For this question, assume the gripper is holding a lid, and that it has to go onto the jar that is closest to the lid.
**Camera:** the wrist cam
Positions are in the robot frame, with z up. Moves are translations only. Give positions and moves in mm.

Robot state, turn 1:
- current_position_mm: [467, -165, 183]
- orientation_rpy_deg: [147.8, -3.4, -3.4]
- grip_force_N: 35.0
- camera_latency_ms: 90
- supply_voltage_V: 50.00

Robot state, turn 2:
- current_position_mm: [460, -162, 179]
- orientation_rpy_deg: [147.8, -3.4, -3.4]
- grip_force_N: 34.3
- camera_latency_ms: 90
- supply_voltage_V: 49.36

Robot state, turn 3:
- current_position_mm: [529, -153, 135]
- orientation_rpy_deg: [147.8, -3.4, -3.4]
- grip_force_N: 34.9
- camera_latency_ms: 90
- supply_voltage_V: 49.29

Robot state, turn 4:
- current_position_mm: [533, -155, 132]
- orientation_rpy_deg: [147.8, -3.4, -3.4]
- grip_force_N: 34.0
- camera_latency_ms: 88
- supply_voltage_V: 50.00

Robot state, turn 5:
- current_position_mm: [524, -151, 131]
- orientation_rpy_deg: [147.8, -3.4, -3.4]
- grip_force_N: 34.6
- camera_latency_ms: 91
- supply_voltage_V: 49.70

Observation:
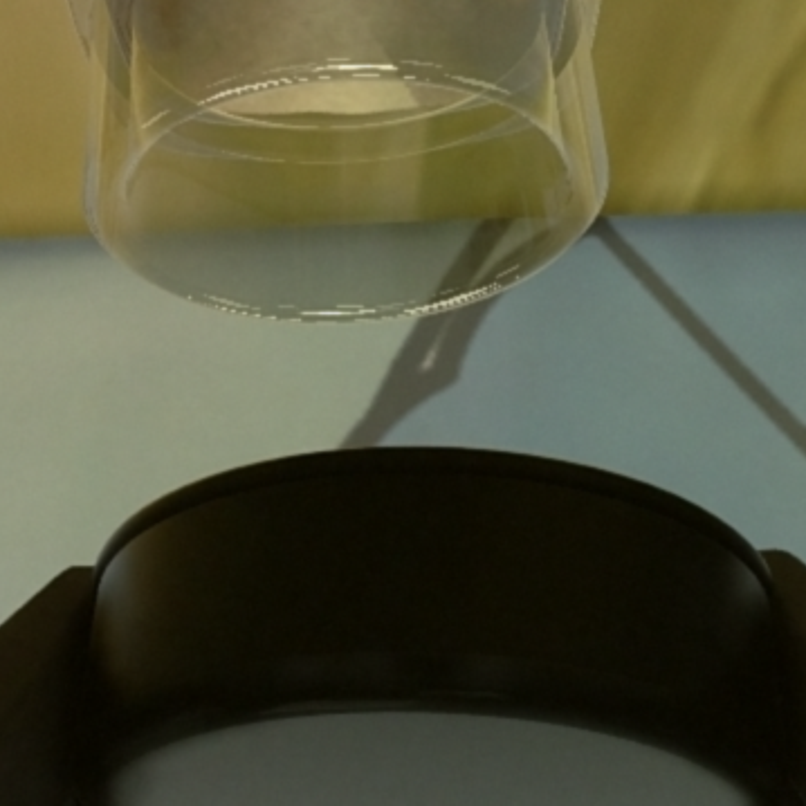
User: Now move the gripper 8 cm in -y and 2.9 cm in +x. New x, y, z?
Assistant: [553, -231, 131]
